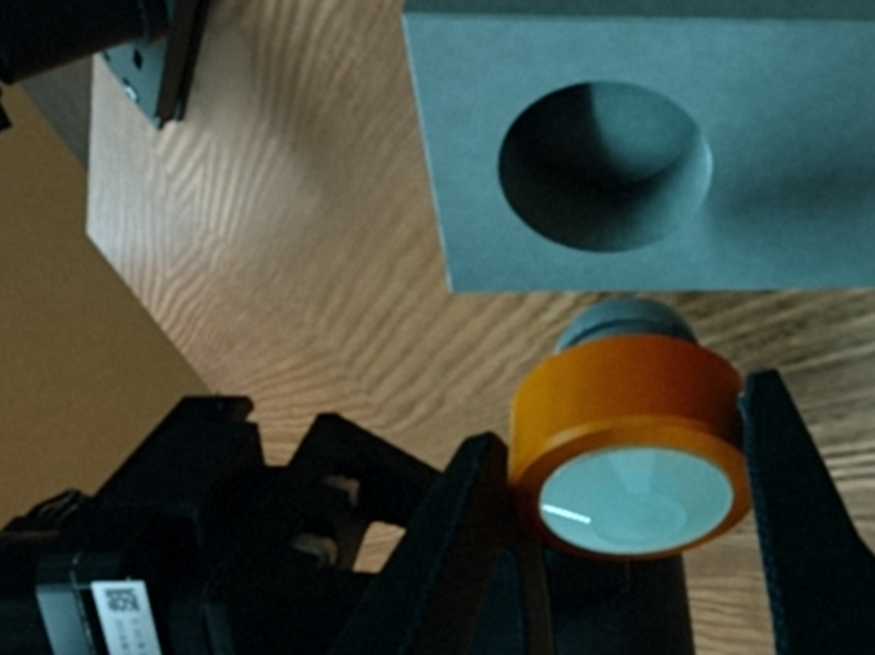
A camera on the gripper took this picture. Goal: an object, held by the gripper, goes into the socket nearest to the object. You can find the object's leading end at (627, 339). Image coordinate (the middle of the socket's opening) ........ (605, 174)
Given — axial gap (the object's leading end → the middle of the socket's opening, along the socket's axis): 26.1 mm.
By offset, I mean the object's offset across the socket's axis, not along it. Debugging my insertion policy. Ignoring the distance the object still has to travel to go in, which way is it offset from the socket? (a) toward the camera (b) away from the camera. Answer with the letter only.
b
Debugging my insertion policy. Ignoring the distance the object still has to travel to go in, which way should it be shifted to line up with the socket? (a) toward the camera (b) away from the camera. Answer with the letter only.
a
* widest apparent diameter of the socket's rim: 213 px
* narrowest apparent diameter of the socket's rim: 172 px
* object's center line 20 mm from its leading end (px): (634, 452)
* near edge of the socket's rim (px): (601, 80)
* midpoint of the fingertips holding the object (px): (633, 432)
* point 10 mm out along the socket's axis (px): (606, 214)
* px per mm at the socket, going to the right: 6.4
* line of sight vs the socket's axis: 37 degrees
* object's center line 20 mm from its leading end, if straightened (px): (633, 452)
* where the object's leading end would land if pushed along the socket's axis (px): (622, 223)
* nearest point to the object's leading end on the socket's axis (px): (608, 289)
